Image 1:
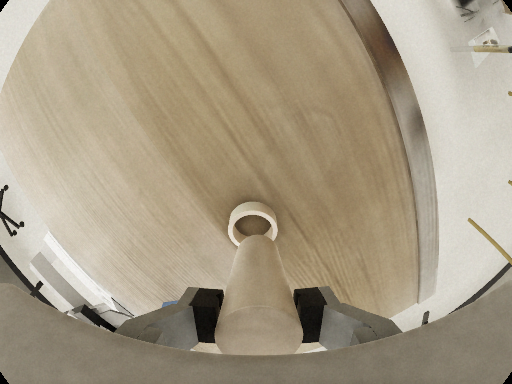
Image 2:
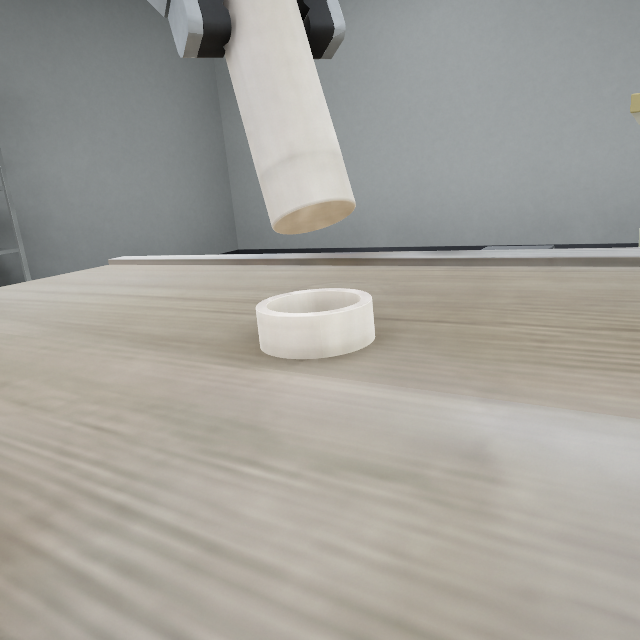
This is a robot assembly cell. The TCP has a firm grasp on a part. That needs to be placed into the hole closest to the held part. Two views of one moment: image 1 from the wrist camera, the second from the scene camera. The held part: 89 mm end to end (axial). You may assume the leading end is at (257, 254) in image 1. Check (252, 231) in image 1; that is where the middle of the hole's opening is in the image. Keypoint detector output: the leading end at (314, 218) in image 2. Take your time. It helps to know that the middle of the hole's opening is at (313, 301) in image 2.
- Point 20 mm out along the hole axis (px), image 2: (308, 243)
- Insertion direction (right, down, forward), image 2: [0.09, 0.96, 0.25]
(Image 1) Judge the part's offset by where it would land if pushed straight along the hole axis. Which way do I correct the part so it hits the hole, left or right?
left
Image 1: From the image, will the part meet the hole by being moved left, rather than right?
Yes
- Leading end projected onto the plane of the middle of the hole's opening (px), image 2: (322, 299)
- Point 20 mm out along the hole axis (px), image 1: (252, 248)
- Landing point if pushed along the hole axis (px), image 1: (257, 231)
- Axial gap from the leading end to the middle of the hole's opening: 27.6 mm
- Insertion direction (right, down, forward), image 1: [0.00, -0.45, 0.89]
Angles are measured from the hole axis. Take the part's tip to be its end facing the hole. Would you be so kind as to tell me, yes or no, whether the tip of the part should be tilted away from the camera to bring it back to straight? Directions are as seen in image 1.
No
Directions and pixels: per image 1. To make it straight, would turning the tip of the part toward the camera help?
Yes
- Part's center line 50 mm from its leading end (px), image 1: (257, 288)
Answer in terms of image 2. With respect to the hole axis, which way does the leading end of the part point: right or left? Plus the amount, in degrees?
Right, 10°
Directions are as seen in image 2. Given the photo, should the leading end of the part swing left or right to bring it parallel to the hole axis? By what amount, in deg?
Left, 10°
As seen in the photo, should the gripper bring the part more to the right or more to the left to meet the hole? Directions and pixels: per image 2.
It should bring it more to the left.
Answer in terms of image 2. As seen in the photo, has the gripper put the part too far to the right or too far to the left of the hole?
It has put it too far to the right.
